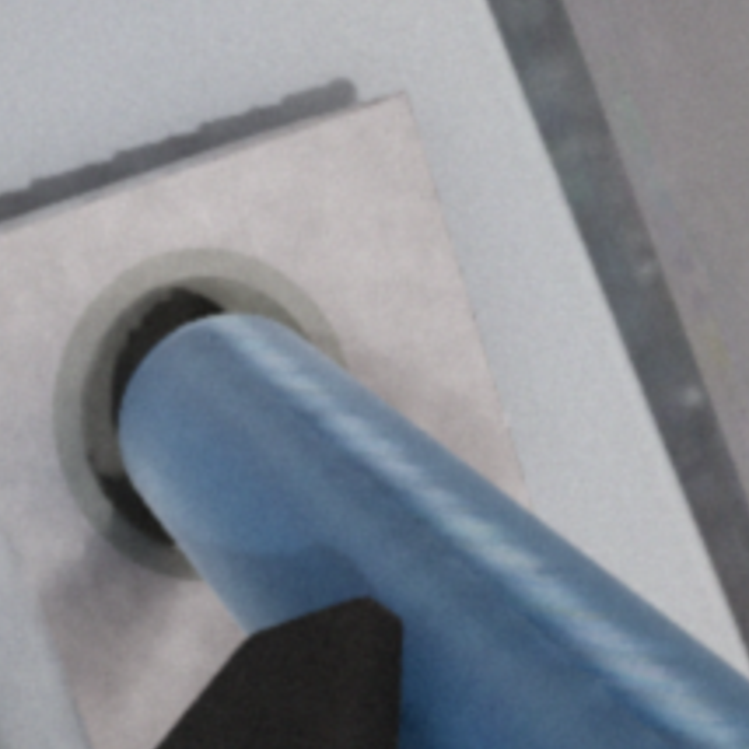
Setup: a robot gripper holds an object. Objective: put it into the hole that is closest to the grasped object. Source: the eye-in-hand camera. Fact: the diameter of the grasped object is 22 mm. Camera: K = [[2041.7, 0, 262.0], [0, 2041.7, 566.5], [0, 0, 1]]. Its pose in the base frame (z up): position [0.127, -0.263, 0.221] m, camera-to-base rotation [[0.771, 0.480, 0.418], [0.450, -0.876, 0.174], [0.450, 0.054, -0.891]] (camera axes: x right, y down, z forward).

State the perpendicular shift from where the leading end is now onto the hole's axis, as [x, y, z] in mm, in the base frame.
[-0.1, 1.0, 0.0]
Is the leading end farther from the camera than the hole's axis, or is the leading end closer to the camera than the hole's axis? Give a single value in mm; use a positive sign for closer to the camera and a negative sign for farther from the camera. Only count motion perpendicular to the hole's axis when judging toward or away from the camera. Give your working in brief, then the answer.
Leading end at (228, 424), hole at (209, 415)
Gap along the axis ≈ 5.4 mm
Pushed straight in, it lands at (205, 424)
Its miss has a component of 4.4 px closer to the camera
Scale that way ≈ 9.08 px/mm
Offset = 4.4 / 9.08 = 0.5 mm
Final answer: 0.5
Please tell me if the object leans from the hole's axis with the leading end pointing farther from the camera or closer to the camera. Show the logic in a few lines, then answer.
Leading end at (228, 424)
50 mm back along its center line: (400, 597)
If it were straight, that would be at (516, 418)
The difference has a component of 100.9 px closer to the camera
At about 11.29 px/mm, that's 100.9 / 11.29 = 8.9 mm
Its back end leans asin(8.9 / 50) = 10° that way, so its leading end points farther from the camera
Final answer: farther
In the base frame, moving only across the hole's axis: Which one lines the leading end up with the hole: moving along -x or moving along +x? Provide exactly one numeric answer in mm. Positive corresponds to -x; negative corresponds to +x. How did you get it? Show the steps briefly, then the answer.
Move down in the image ≈ -0.9 mm, along [0.53, -0.85, 0.00]
Move farther from the camera ≈ 0.5 mm, along [0.85, 0.53, 0.00]
x: -0.9 × 0.53 + 0.5 × 0.85 = -0.1 mm
Final answer: 0.1
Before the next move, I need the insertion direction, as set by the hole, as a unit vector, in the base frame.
[0.00, 0.00, -1.00]
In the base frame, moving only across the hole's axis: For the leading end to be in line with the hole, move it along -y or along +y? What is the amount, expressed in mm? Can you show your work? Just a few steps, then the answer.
Move down in the image ≈ -0.9 mm, along [0.53, -0.85, 0.00]
Move farther from the camera ≈ 0.5 mm, along [0.85, 0.53, 0.00]
y: -0.9 × -0.85 + 0.5 × 0.53 = 1.0 mm
Final answer: +y, 1.0 mm
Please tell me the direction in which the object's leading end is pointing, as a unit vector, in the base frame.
[0.01, 0.32, -0.95]
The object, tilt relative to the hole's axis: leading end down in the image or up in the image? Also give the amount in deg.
up, 15°
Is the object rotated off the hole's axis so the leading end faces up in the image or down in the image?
up
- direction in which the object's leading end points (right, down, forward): [-0.27, -0.32, 0.91]
